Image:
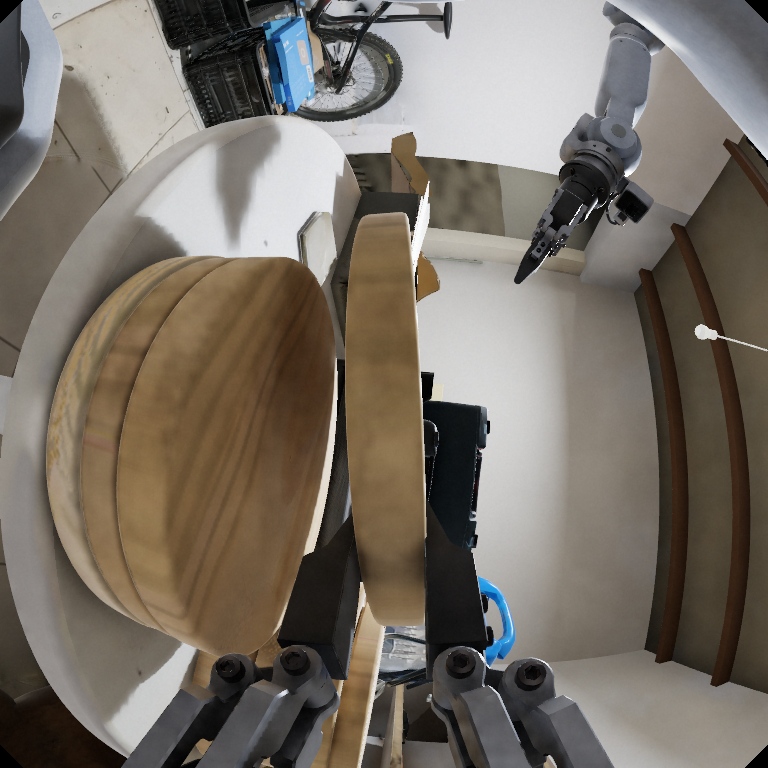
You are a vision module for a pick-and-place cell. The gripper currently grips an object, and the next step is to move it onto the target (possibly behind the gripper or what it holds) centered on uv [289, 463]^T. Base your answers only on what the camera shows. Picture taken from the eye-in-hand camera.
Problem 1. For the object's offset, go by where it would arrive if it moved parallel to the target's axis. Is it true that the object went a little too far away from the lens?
Yes

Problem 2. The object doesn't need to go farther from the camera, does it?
No, it doesn't.

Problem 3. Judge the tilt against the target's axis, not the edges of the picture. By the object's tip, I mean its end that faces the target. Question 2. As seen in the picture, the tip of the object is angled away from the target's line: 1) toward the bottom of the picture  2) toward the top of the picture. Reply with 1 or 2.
1

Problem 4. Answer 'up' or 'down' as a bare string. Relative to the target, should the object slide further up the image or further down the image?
down

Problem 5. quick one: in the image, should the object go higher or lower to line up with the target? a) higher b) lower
b

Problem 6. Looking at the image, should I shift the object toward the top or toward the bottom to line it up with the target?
Shift it toward the bottom of the image.
